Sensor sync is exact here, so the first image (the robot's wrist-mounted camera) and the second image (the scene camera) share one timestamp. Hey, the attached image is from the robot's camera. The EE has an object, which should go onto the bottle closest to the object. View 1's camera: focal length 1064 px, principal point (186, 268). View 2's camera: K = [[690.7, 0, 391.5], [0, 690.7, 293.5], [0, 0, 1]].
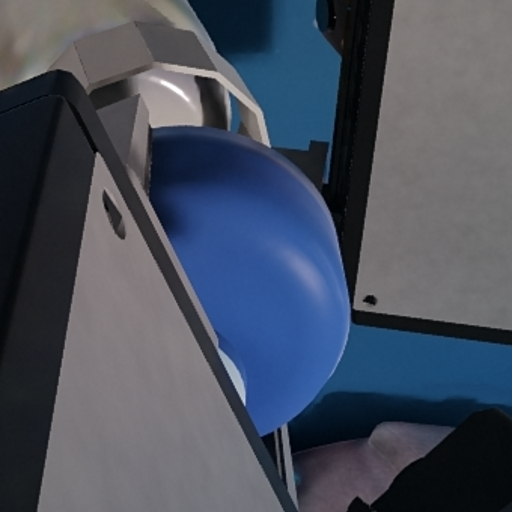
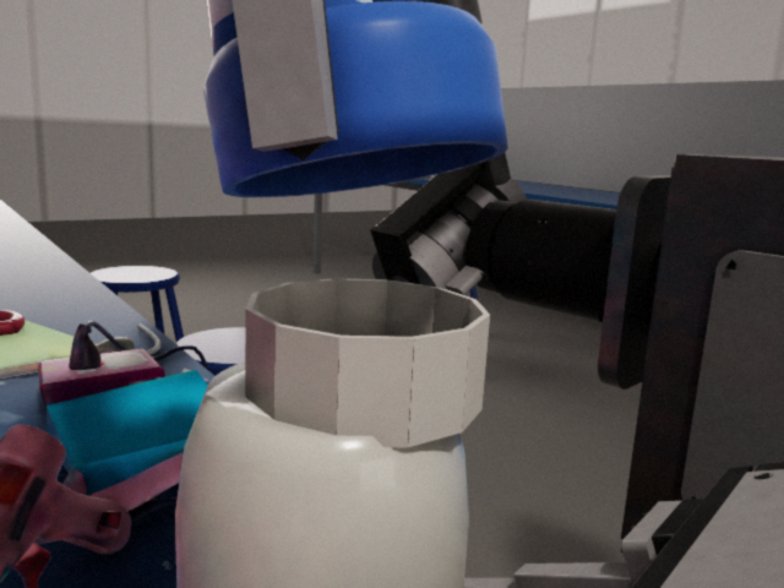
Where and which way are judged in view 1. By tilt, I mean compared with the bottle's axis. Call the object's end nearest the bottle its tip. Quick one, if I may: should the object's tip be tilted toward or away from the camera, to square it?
Toward

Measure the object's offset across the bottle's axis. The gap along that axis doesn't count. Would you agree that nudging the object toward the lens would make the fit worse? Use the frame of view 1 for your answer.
No

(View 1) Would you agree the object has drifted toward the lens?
No

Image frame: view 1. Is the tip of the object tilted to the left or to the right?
The tip is tilted to the right.
